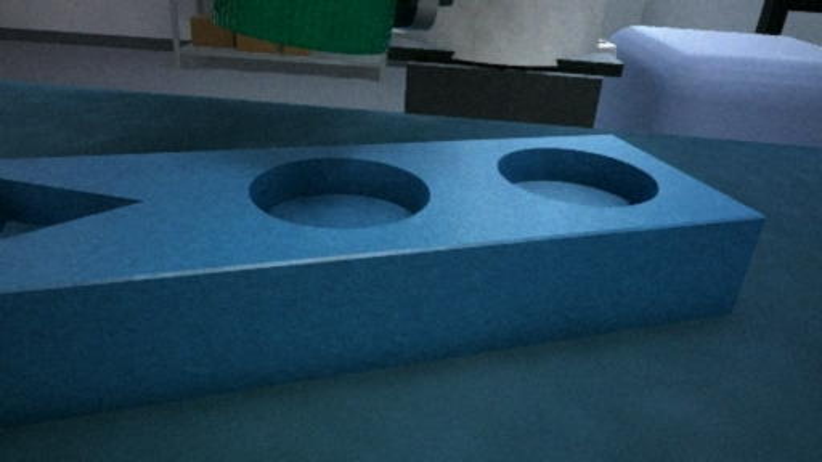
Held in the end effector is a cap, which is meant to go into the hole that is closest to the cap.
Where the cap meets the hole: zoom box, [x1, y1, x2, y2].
[100, 0, 530, 430]
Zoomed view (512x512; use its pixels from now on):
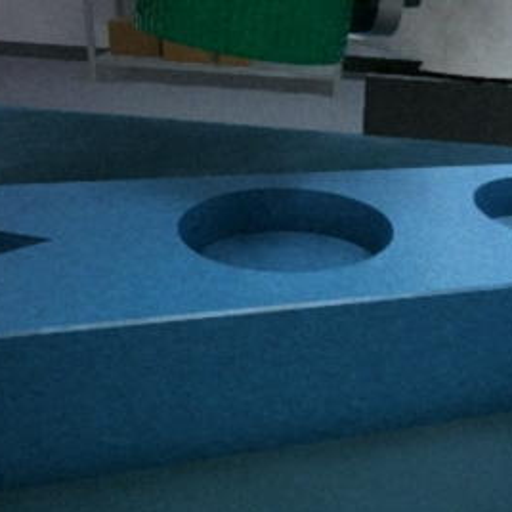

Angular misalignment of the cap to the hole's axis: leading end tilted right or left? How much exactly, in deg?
left, 7 degrees

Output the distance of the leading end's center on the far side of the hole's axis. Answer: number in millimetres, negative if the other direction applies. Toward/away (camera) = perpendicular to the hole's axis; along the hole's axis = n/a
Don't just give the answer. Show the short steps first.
Leading end at (241, 39), hole at (287, 224)
Gap along the axis ≈ 32.5 mm
Pushed straight in, it lands at (243, 192)
Its miss has a component of 31.5 px away from the camera
Scale that way ≈ 1.76 px/mm
Offset = 31.5 / 1.76 = 17.9 mm
Final answer: 17.9
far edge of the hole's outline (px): (284, 187)
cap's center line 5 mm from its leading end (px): (244, 13)
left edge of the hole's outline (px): (177, 223)
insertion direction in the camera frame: [-0.06, 0.89, 0.45]
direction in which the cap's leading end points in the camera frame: [-0.19, 0.89, 0.41]
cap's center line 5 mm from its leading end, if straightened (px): (241, 13)
